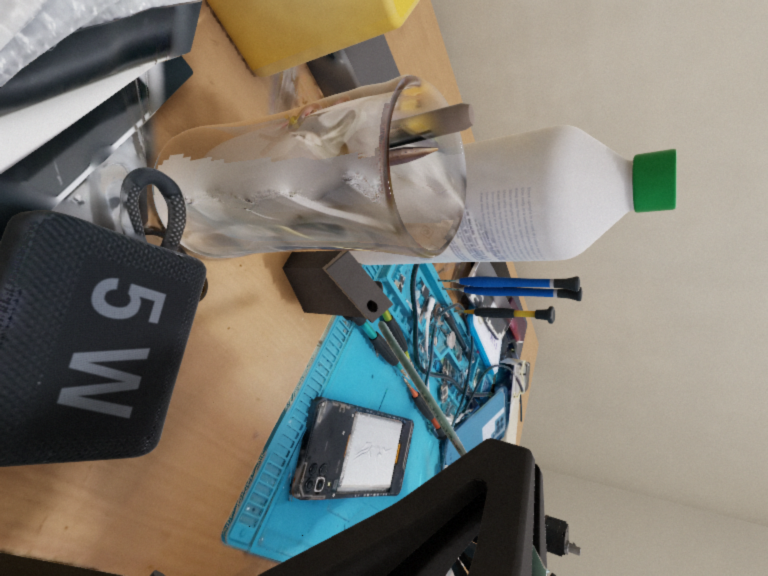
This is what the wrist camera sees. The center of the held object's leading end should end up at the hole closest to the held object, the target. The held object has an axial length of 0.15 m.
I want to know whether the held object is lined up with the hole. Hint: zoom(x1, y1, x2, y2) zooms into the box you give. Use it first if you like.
zoom(330, 300, 430, 400)
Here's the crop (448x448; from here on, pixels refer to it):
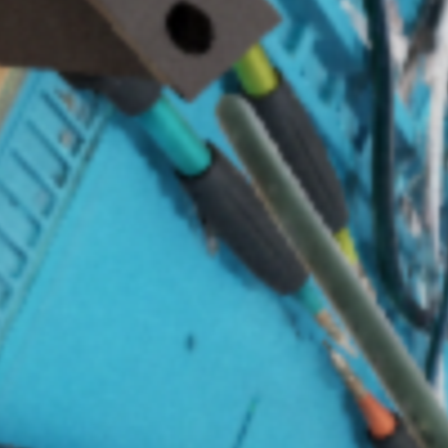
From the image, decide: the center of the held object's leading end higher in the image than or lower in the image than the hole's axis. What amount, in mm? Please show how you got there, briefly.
Leading end at (229, 108), hole at (189, 29)
Gap along the axis ≈ 29.0 mm
Pushed straight in, it lands at (181, 73)
Its miss has a component of 44.4 px down in the image
Scale that way ≈ 7.29 px/mm
Offset = 44.4 / 7.29 = 6.1 mm
Answer: 6.1 mm lower
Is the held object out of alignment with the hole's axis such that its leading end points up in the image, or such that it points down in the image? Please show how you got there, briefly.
Leading end at (229, 108)
50 mm back along its center line: (356, 314)
If it were straight, that would be at (348, 193)
The difference has a component of 125.7 px down in the image
At about 10.3 px/mm, that's 125.7 / 10.3 = 12.2 mm
Its back end leans asin(12.2 / 50) = 14° that way, so its leading end points up in the image
Answer: up
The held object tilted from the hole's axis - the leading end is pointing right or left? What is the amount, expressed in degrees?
2° left
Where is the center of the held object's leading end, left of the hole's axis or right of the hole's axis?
left
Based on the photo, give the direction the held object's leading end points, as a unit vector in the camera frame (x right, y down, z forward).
[-0.25, -0.32, 0.91]
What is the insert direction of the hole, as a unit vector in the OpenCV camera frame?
[-0.23, -0.08, 0.97]
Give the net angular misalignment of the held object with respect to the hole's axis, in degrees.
14
